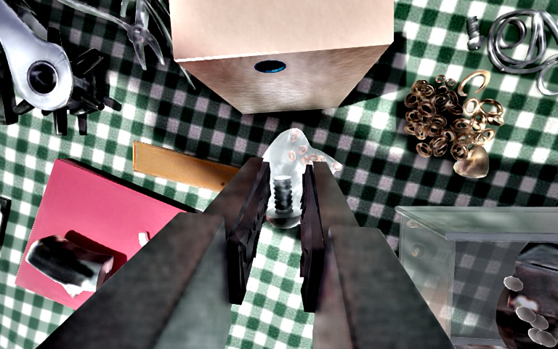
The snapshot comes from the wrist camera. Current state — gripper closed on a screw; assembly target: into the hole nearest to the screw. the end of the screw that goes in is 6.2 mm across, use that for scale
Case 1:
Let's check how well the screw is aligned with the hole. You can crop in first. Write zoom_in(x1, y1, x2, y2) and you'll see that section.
zoom_in(150, 40, 380, 270)
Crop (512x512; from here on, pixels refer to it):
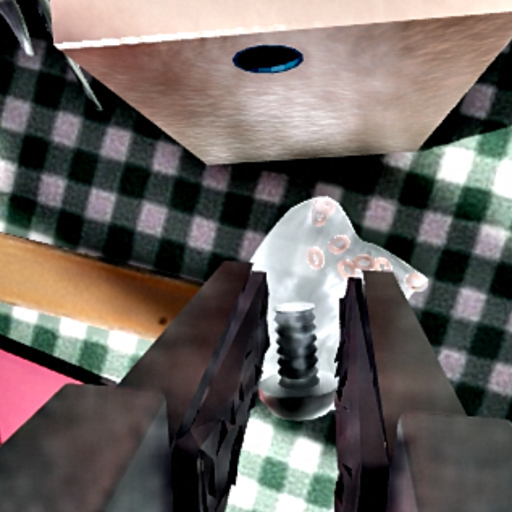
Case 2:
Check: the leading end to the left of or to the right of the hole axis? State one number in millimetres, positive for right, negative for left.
2.0
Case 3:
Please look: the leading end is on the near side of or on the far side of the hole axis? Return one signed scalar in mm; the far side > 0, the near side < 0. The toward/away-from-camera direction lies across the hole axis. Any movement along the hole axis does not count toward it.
3.6
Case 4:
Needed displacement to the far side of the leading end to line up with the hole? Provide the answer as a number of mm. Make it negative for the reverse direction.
-3.6
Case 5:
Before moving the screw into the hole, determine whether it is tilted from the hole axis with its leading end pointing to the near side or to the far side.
Near side
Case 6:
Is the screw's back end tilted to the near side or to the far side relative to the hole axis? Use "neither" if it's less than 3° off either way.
Far side
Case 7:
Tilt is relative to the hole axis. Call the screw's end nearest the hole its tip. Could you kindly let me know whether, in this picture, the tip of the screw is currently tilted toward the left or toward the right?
The tip is tilted toward the left.
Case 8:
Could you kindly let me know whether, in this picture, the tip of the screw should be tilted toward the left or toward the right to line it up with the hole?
The tip should be tilted toward the right.
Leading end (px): (293, 306)
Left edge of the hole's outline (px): (236, 61)
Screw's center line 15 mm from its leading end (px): (300, 405)
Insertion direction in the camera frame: [-0.04, -1.00, -0.08]
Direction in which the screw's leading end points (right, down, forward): [-0.07, -0.98, -0.19]
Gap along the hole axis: 32.5 mm
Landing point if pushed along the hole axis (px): (283, 70)
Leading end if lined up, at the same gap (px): (279, 310)
